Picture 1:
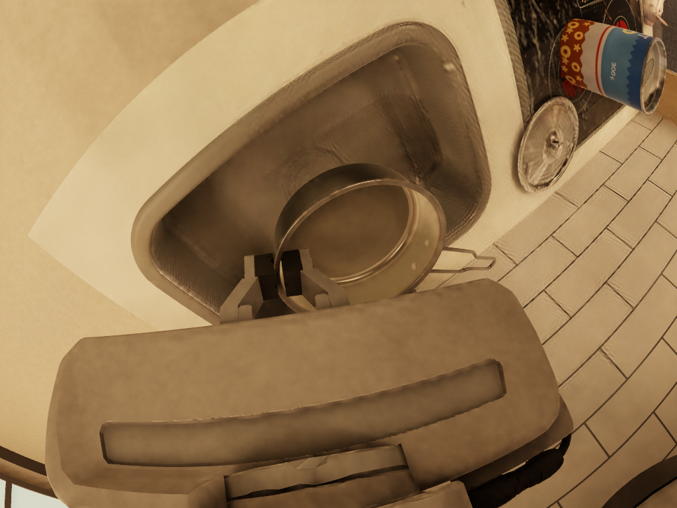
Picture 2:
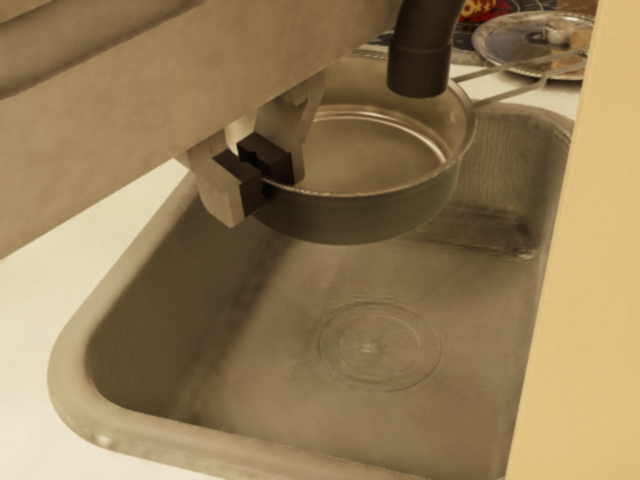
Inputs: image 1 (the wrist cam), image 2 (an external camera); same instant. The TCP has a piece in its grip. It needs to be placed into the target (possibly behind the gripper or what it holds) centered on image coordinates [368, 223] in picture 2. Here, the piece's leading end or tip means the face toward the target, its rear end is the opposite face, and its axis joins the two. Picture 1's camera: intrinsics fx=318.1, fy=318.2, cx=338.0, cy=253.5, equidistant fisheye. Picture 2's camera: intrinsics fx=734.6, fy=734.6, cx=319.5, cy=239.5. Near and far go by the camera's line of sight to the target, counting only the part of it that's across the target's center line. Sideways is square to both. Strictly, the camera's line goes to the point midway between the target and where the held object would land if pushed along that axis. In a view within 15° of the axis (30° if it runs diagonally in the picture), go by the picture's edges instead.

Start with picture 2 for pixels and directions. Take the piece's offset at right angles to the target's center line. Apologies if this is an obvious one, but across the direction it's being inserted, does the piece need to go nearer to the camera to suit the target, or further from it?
nearer

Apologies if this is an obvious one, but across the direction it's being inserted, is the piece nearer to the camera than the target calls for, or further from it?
further

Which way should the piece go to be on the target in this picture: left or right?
right

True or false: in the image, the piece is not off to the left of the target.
False

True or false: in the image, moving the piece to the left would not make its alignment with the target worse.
False

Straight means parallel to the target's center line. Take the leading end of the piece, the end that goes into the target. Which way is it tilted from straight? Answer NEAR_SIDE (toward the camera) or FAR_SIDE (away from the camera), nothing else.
FAR_SIDE
